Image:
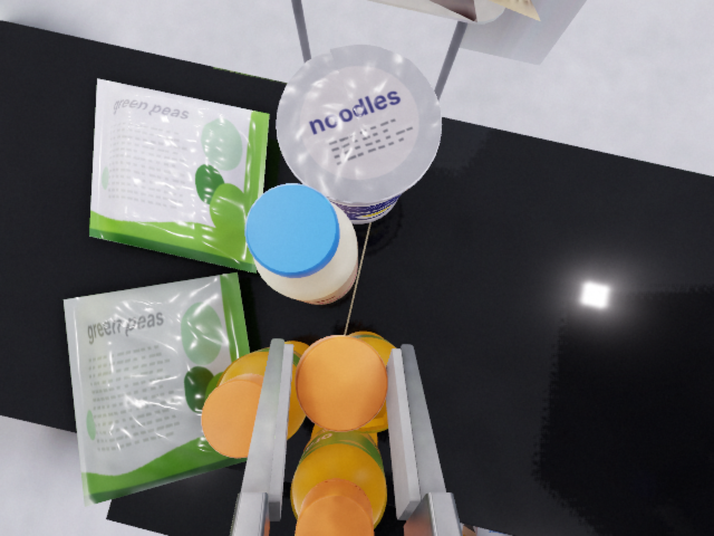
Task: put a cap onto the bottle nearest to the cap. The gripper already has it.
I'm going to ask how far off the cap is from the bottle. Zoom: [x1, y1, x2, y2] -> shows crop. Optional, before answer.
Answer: [250, 260, 460, 470]
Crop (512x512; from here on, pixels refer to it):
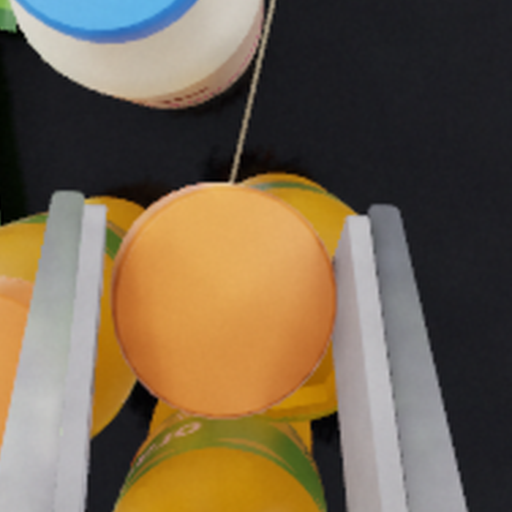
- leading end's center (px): (214, 287)
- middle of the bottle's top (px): (290, 339)
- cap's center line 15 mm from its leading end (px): (225, 298)
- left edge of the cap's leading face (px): (109, 289)
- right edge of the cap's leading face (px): (316, 286)
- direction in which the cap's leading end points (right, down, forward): [-0.14, 0.15, 0.98]
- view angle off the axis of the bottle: 11 deg
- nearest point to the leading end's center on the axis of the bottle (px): (294, 363)
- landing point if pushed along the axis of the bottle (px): (219, 272)
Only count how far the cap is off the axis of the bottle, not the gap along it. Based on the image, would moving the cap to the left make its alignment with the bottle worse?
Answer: Yes
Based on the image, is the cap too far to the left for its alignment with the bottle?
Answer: Yes
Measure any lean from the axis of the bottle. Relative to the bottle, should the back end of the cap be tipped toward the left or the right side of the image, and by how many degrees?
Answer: Toward the left side, 8 degrees
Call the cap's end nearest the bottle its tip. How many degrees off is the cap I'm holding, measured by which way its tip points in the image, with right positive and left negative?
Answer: -8°
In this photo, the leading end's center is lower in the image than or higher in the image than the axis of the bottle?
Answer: higher
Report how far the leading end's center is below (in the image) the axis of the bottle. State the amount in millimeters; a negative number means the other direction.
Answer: -11
